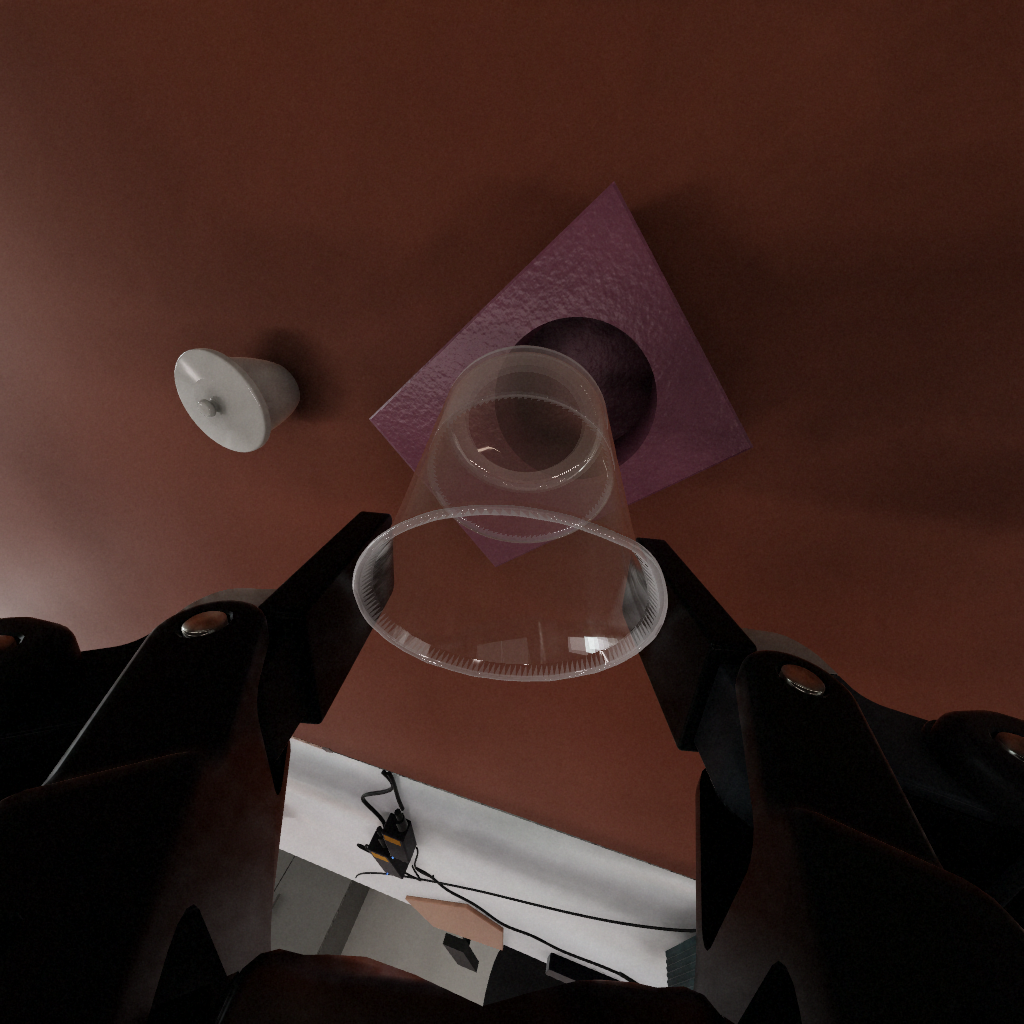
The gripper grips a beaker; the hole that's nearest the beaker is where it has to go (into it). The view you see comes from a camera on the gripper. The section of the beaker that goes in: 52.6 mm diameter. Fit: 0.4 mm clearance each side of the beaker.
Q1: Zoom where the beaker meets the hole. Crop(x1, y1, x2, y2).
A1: crop(360, 220, 850, 710)
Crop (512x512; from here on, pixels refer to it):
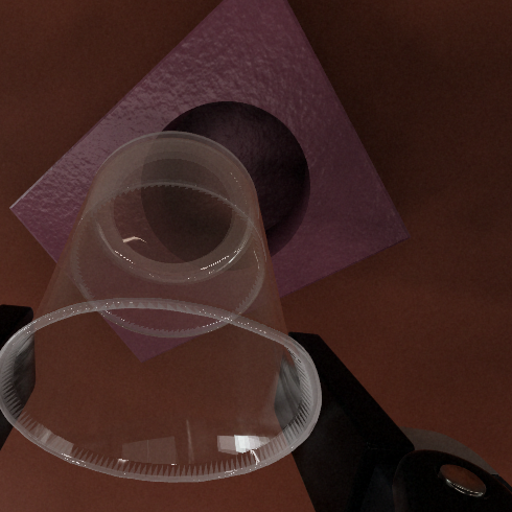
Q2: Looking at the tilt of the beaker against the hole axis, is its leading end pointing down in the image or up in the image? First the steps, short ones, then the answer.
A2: Leading end at [172, 213]
50 mm back along its center line: [161, 329]
If it were straight, that would be at [115, 287]
The difference has a component of 40.6 px down in the image
At about 3.88 px/mm, that's 40.6 / 3.88 = 10.5 mm
Its rear end leans asin(10.5 / 50) = 12° that way, so its leading end points up in the image
Answer: up
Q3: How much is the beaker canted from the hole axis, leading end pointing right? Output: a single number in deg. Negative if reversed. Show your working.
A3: Leading end at [172, 213]
50 mm back along its center line: [161, 329]
If it were straight, that would be at [115, 287]
The difference has a component of 41.8 px right
At about 4.43 px/mm, that's 41.8 / 4.43 = 9.4 mm
Its rear end leans asin(9.4 / 50) = 11° that way, so its leading end points left
Answer: -11
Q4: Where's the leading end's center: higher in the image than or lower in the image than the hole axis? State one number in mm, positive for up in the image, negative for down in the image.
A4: -4.5
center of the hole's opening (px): [220, 195]
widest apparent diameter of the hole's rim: 171 px
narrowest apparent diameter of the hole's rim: 167 px
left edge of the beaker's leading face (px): [92, 214]
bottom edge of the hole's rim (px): [214, 270]
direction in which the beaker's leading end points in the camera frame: [0.07, -0.69, 0.72]
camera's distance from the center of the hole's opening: 13.0 cm
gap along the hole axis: 8.0 mm
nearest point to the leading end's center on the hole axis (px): [216, 202]
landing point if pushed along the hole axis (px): [178, 206]
